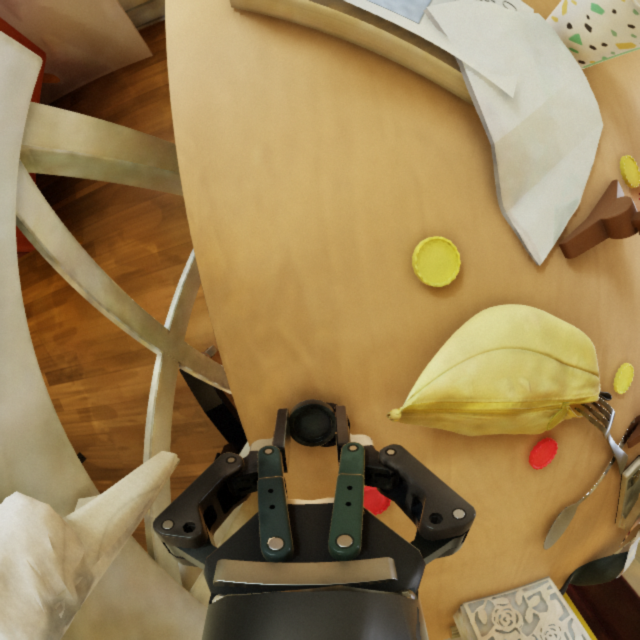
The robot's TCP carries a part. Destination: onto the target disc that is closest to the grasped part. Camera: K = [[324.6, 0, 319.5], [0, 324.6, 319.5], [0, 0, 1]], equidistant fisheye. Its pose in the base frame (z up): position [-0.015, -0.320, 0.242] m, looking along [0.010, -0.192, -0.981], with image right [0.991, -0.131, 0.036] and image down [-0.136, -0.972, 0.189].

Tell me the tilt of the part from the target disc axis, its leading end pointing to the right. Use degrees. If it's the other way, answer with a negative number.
-1
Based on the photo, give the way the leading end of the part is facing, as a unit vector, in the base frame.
[-0.01, 0.00, -1.00]
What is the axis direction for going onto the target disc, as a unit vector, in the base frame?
[0.00, 0.00, -1.00]
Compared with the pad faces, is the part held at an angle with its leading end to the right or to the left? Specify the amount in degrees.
Left, 2°
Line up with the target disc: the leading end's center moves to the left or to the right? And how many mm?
Right, 9.0 mm
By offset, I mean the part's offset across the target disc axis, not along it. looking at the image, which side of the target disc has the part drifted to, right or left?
left
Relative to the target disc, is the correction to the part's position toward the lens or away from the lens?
Away from the lens
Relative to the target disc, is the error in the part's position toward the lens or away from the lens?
Toward the lens
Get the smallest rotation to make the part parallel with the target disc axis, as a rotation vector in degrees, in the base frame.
[0, -1, 0]
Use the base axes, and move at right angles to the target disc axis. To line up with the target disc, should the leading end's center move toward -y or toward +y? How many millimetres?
-y, 8.6 mm
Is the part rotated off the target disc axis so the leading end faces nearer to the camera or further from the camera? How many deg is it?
0°
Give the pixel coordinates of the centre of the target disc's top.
[326, 427]
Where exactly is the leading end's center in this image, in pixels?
[312, 420]
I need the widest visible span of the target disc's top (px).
47 px
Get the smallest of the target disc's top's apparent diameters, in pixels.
40 px
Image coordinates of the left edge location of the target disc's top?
[302, 429]
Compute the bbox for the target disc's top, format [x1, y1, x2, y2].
[302, 407, 350, 447]
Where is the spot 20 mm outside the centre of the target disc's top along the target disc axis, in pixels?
[328, 444]
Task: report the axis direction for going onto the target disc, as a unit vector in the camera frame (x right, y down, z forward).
[-0.04, -0.19, 0.98]
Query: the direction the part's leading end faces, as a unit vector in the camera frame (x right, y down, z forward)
[-0.05, -0.19, 0.98]
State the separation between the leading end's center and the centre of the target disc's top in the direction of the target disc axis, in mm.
3.1 mm
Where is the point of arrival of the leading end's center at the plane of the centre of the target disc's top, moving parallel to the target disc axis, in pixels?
[312, 418]
